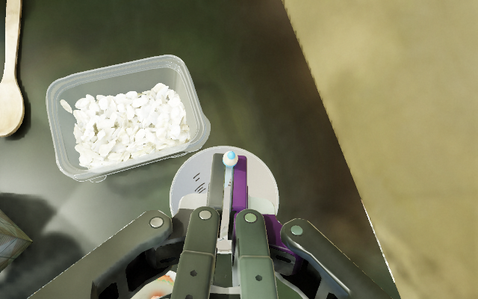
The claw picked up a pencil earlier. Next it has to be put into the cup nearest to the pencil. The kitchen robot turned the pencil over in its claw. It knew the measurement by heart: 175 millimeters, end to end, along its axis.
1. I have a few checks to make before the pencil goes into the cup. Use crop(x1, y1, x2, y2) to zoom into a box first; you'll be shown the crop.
crop(120, 79, 340, 299)
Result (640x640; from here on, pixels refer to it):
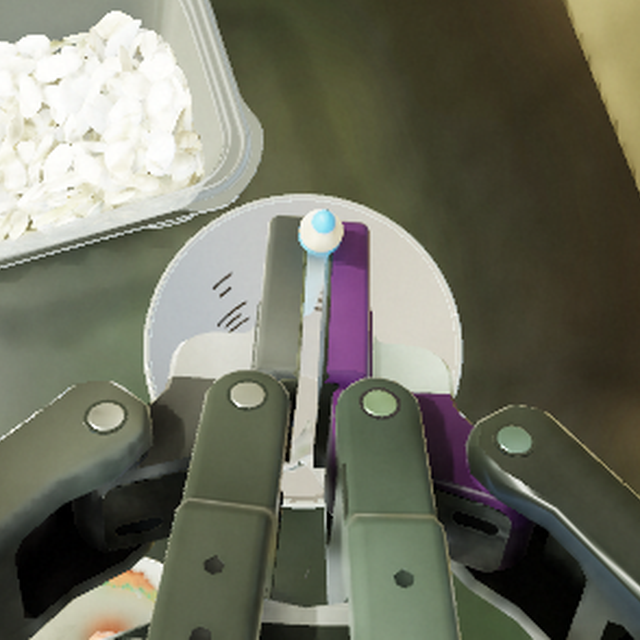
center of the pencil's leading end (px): [303, 305]
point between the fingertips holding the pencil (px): [316, 262]
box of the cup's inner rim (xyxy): [152, 200, 455, 499]
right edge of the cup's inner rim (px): [457, 344]
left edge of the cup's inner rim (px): [149, 339]
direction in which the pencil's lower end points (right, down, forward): [-0.06, 0.16, 0.98]
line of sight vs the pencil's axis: 4°
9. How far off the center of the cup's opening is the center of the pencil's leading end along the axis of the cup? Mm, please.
Can't tell exactly when looking along the axis: roughly 0 to 29 mm. A look from the side would settle it.
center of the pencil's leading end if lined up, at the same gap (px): [305, 336]
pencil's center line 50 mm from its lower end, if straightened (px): [309, 252]
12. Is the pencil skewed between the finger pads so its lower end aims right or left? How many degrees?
0°
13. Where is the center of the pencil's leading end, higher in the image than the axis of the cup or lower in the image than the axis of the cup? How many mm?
higher, 9.7 mm
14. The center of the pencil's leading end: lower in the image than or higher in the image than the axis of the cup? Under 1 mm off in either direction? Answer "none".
higher
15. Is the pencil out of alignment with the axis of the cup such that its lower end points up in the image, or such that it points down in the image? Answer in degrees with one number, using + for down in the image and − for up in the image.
-12
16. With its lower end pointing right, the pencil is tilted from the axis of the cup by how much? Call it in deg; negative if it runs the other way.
1
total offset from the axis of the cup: 9.7 mm
